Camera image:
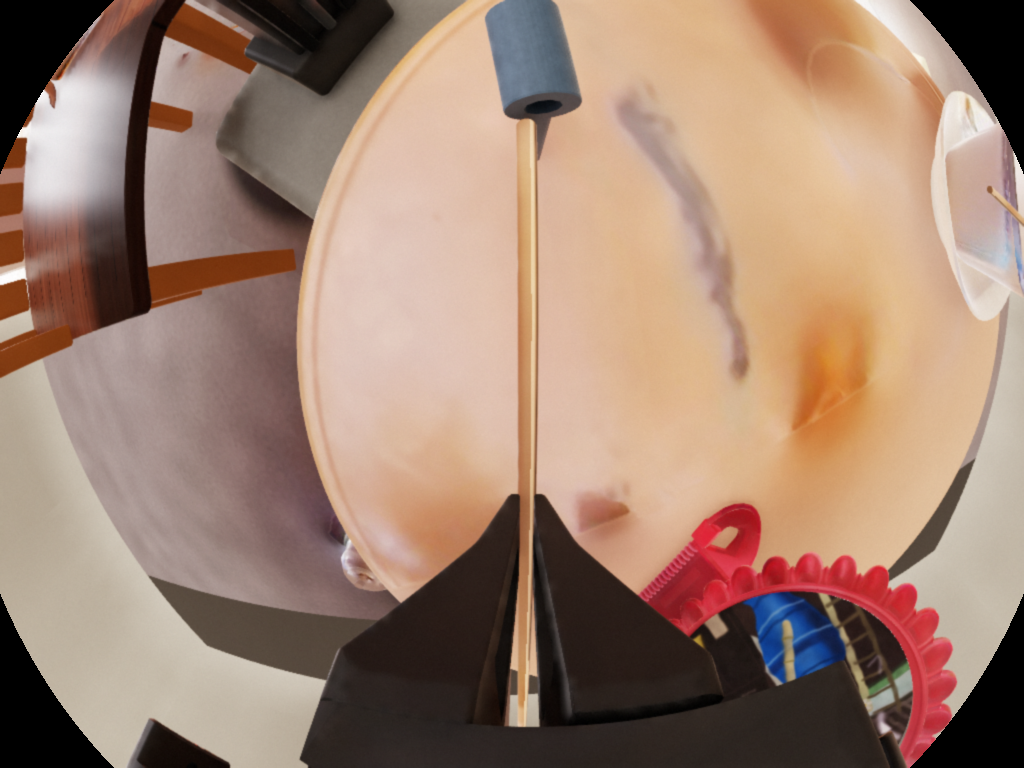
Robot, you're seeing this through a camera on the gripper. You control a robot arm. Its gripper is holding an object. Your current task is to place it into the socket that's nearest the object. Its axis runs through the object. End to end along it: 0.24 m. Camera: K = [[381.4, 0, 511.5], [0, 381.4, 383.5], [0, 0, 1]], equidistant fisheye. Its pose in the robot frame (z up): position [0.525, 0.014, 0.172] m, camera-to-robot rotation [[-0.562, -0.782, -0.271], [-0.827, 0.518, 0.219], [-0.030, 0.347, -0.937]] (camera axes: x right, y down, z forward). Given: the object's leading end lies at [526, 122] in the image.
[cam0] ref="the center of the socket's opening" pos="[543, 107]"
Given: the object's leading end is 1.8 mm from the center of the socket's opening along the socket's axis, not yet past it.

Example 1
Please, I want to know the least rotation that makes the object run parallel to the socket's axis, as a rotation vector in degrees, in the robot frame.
[-4, -10, 9]
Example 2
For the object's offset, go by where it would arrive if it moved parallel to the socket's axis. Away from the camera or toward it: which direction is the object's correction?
Toward the camera.
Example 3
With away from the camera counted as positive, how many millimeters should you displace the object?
-5.7 mm
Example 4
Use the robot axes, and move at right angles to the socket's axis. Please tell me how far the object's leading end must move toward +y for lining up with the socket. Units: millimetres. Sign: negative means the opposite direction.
-4.4
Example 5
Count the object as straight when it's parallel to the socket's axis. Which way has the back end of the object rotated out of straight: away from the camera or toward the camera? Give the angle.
Toward the camera, 11°
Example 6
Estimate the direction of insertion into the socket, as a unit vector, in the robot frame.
[0.91, -0.42, 0.00]
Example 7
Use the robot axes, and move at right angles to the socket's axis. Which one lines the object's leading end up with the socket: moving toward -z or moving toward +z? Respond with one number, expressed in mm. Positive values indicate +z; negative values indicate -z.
6.1
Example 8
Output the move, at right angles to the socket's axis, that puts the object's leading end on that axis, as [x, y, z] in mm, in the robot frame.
[-2.0, -4.4, 6.1]
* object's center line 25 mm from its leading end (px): [527, 201]
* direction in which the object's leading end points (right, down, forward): [0.00, -0.99, -0.17]
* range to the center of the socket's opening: 11.1 cm
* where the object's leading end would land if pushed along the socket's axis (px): [525, 116]
